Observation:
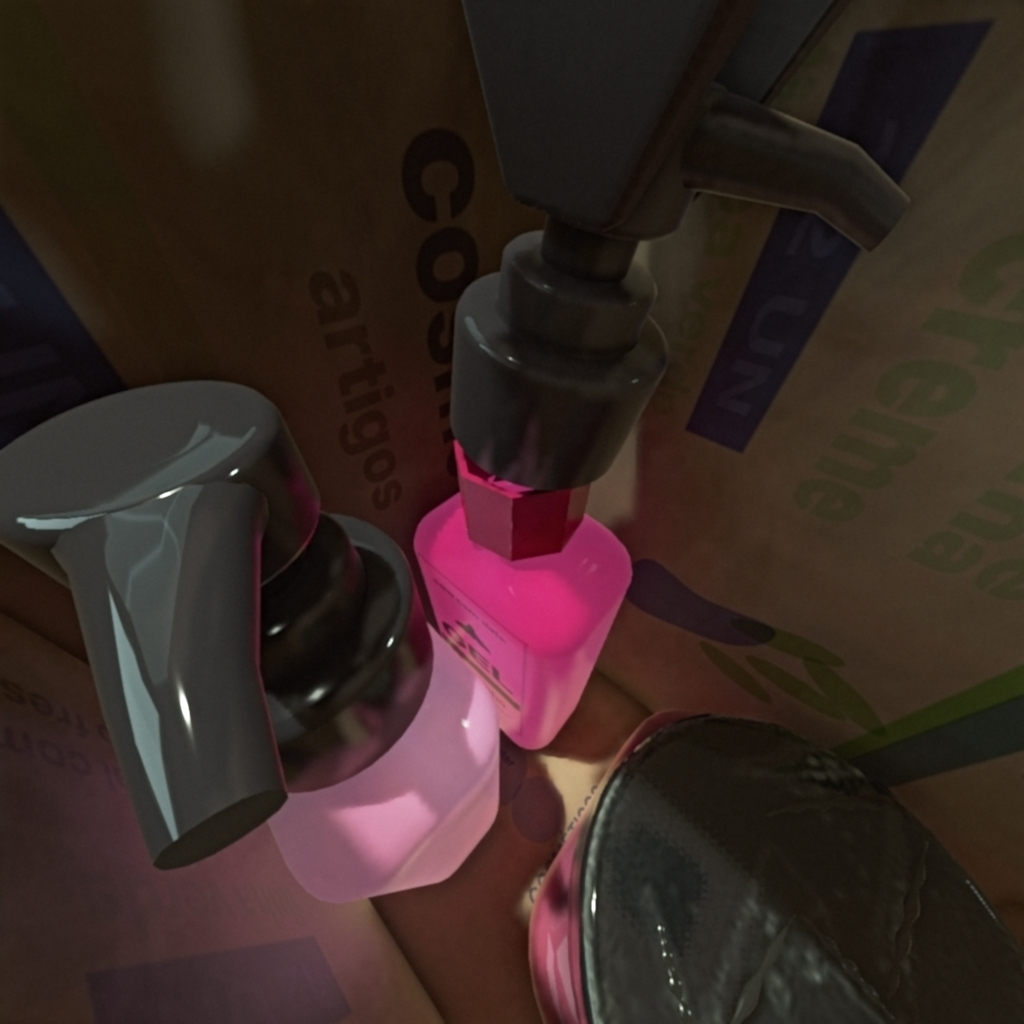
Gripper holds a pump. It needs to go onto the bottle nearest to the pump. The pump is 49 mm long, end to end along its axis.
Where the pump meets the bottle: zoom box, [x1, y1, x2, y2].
[310, 110, 750, 550]
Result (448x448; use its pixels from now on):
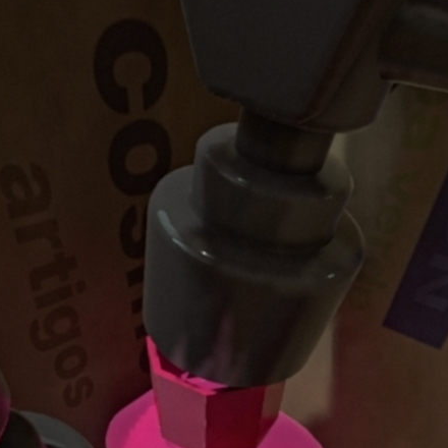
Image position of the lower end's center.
(230, 319)
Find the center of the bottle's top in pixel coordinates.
(217, 344)
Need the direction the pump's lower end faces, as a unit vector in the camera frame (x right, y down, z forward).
[-0.17, 0.58, 0.80]
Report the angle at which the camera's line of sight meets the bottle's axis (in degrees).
53 deg
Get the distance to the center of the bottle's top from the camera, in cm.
8.0 cm
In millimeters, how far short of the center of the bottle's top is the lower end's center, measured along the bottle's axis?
4 mm
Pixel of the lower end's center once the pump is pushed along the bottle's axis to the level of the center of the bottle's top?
(229, 335)
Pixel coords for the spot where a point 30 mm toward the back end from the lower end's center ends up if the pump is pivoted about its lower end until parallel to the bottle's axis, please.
(242, 144)
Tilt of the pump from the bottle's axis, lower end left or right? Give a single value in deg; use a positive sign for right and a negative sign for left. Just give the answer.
-10
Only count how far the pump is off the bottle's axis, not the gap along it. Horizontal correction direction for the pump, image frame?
left
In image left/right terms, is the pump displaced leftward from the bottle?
No
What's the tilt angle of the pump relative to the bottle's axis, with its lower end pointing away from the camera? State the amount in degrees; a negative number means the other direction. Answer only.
+7
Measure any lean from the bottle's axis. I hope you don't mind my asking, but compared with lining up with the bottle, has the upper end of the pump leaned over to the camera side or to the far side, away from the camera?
Camera side
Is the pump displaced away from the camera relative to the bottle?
Yes
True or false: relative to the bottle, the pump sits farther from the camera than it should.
True
